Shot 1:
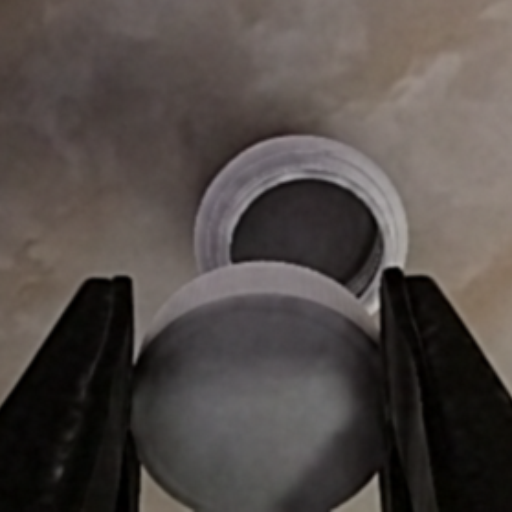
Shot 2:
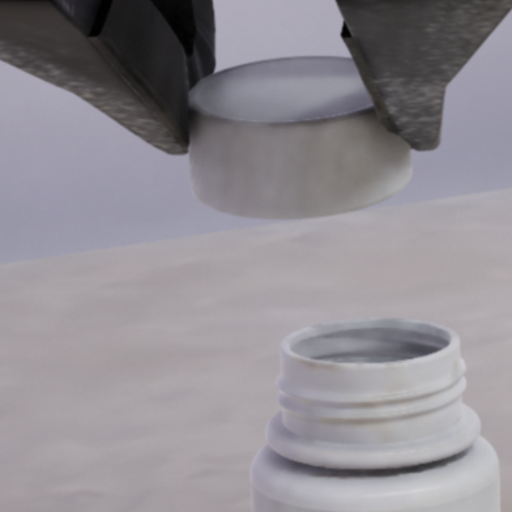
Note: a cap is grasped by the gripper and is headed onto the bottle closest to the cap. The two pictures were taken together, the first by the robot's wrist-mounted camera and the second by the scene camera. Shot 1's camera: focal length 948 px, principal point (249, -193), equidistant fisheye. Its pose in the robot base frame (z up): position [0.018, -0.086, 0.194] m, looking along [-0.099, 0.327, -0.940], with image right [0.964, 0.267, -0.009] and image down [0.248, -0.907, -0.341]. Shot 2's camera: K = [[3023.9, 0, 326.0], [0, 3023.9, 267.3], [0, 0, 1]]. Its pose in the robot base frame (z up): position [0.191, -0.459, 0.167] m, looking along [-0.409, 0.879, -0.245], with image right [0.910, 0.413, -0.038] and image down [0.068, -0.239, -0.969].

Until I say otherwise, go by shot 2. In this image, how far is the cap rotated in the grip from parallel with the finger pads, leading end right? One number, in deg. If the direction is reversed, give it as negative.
0
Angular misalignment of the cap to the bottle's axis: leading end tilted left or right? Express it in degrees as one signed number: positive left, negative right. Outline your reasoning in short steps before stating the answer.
Leading end at (301, 181)
10 mm back along its center line: (296, 107)
If it were straight, that would be at (298, 105)
The difference has a component of 2.4 px left
At about 7.78 px/mm, that's 2.4 / 7.78 = 0.3 mm
Its back end leans asin(0.3 / 10) = 2° that way, so its leading end points right
=> -2
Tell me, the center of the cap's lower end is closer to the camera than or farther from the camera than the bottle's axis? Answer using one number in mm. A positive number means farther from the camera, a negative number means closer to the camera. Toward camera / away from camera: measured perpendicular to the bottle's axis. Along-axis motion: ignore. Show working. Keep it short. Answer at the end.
Leading end at (301, 181), bottle at (369, 340)
Gap along the axis ≈ 24.8 mm
Pushed straight on, it lands at (309, 364)
Its miss has a component of 21.8 px closer to the camera
Scale that way ≈ 2.05 px/mm
Offset = 21.8 / 2.05 = 10.6 mm
=> -10.6
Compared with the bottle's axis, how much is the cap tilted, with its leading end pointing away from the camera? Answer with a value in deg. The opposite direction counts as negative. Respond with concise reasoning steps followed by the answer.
Leading end at (301, 181)
10 mm back along its center line: (296, 107)
If it were straight, that would be at (298, 105)
The difference has a component of 1.8 px closer to the camera
At about 1.51 px/mm, that's 1.8 / 1.51 = 1.2 mm
Its back end leans asin(1.2 / 10) = 7° that way, so its leading end points farther from the camera
=> 7
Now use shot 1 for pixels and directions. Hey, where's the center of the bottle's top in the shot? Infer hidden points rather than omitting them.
(307, 253)
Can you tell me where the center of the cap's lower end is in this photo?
(262, 375)
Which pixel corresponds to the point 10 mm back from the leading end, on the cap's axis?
(262, 408)
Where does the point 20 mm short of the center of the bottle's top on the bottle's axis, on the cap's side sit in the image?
(315, 272)
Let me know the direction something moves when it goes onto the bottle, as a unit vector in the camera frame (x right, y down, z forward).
[0.01, 0.34, 0.94]
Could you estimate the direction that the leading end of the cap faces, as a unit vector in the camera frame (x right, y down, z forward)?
[0.02, 0.22, 0.98]
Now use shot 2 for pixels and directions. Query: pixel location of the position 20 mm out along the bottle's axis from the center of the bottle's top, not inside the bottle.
(364, 196)
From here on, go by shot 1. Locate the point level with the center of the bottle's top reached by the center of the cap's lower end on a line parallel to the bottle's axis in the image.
(262, 333)
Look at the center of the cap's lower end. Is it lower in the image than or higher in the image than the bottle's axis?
lower
